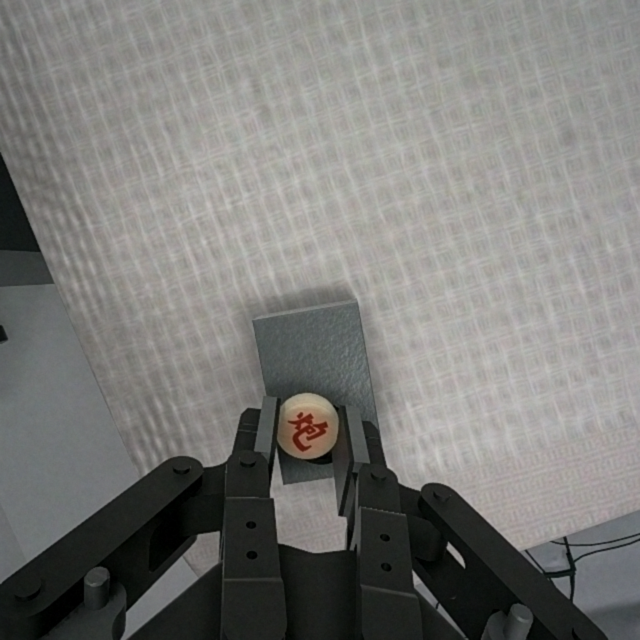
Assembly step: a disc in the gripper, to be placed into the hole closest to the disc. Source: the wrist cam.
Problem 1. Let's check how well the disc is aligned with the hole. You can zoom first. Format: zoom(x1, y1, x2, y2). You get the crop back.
zoom(210, 340, 380, 510)
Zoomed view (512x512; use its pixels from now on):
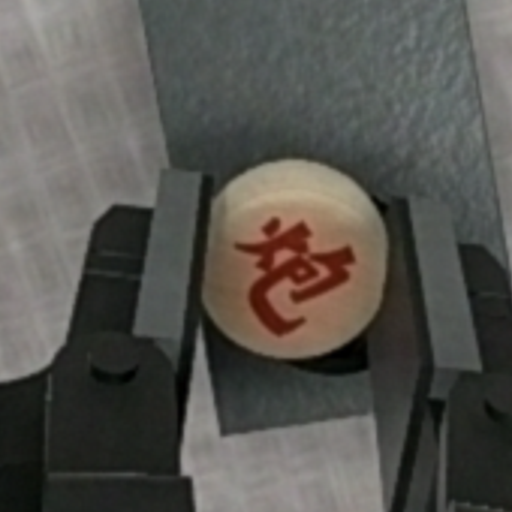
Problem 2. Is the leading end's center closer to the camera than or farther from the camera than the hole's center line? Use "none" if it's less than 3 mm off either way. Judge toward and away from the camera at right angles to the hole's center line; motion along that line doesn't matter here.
Closer
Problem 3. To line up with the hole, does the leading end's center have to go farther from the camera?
Yes
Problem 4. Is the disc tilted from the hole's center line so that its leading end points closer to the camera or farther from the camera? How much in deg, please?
11° closer
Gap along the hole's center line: 7.0 mm
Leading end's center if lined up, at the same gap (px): (330, 299)
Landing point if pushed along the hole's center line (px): (295, 223)
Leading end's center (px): (291, 238)
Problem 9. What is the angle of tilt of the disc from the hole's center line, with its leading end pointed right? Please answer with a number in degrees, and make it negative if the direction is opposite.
-8
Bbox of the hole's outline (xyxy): [236, 187, 430, 375]
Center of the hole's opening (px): (333, 282)
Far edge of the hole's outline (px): (313, 373)
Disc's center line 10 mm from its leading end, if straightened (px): (285, 261)
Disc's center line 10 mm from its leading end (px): (293, 277)
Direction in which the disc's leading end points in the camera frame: [-0.04, -0.30, 0.95]
